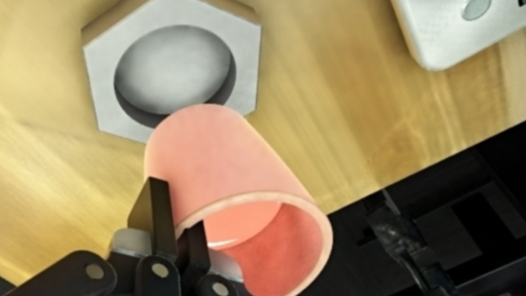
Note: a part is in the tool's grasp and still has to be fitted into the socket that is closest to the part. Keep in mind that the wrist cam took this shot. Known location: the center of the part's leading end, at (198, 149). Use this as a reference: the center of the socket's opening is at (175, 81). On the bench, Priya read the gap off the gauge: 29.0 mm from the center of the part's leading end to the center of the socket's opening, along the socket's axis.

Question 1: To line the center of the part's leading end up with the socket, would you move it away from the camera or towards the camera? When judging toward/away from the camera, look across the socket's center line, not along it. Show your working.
Leading end at (198, 149), socket at (175, 81)
Gap along the axis ≈ 29.0 mm
Pushed straight in, it lands at (187, 108)
Its miss has a component of 29.3 px away from the camera
Scale that way ≈ 1.78 px/mm
Offset = 29.3 / 1.78 = 16.5 mm
Answer: towards

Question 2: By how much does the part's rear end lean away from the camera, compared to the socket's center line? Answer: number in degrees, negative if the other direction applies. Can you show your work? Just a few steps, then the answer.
If it were straight, the part would be seen about 42° from end-on
It's seen about 39° from end-on
Its rear end leans 42 - 39 = 3° towards the camera, so its leading end points away from the camera
Answer: -3

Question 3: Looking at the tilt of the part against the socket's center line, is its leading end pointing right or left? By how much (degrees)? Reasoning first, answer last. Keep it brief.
Leading end at (198, 149)
50 mm back along its center line: (230, 231)
If it were straight, that would be at (222, 239)
The difference has a component of 9.6 px right
At about 2.77 px/mm, that's 9.6 / 2.77 = 3.5 mm
Its rear end leans asin(3.5 / 50) = 4° that way, so its leading end points left
Answer: left, 4 degrees
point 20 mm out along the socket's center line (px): (182, 108)
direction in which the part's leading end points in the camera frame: [-0.18, -0.64, 0.74]
